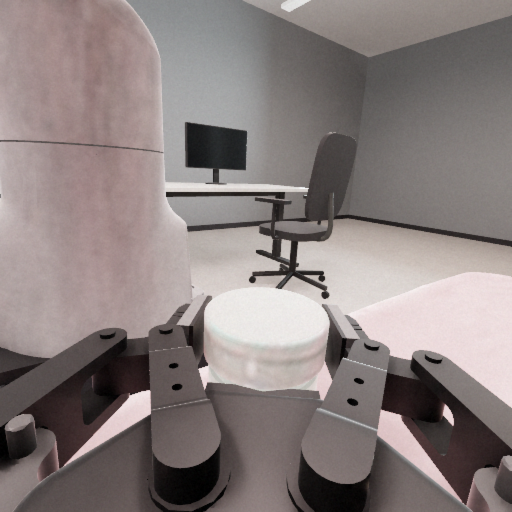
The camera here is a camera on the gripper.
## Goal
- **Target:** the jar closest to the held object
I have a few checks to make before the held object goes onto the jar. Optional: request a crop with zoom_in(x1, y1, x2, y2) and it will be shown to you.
zoom_in(150, 250, 350, 450)
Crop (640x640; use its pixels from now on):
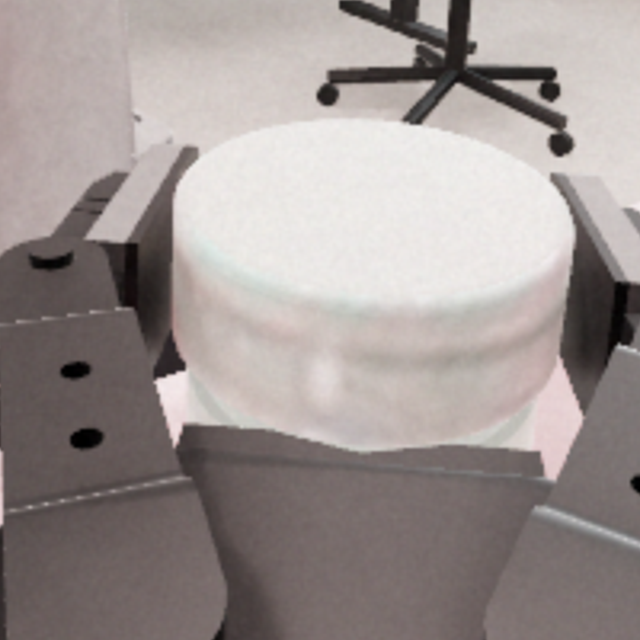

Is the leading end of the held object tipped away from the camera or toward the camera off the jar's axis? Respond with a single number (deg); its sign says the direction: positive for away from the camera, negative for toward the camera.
1

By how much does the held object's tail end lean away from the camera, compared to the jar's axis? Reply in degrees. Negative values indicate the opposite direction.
-1

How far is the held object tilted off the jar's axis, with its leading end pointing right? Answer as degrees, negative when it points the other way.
-1

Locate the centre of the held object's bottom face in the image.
(364, 315)

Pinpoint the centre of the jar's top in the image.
(363, 351)

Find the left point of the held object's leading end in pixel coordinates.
(176, 299)

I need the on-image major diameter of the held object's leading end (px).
387 px

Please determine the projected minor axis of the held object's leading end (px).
222 px

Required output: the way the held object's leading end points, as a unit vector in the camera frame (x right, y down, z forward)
[-0.06, 0.96, 0.28]

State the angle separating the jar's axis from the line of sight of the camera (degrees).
56 degrees

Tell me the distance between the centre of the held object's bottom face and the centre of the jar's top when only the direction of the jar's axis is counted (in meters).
0.005 m

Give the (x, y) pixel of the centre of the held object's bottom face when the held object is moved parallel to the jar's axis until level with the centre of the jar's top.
(362, 348)
